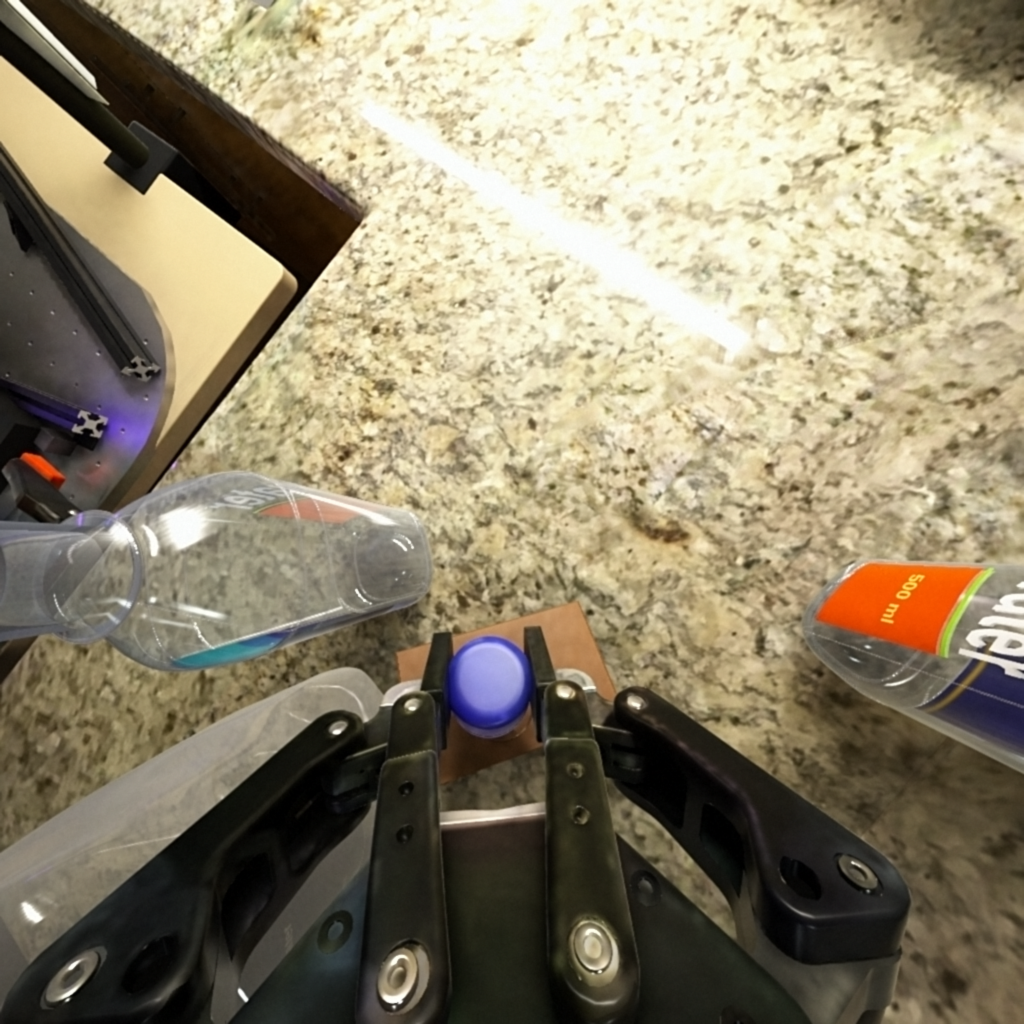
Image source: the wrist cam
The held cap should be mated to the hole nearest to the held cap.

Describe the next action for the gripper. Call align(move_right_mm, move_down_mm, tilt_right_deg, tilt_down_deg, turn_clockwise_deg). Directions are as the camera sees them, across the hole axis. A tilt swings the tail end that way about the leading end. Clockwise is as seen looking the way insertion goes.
align(6.5, -0.7, 4, 4, 0)
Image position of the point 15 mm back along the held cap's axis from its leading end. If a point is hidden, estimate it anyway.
(489, 682)
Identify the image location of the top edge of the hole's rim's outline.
(501, 661)
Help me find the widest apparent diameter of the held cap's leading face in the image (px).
88
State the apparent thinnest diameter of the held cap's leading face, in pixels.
80
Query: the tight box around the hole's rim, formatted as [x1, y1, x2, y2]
[465, 661, 535, 740]
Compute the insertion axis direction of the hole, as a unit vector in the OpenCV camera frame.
[-0.10, 0.54, 0.83]
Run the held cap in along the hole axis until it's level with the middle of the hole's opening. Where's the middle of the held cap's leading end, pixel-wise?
(486, 700)
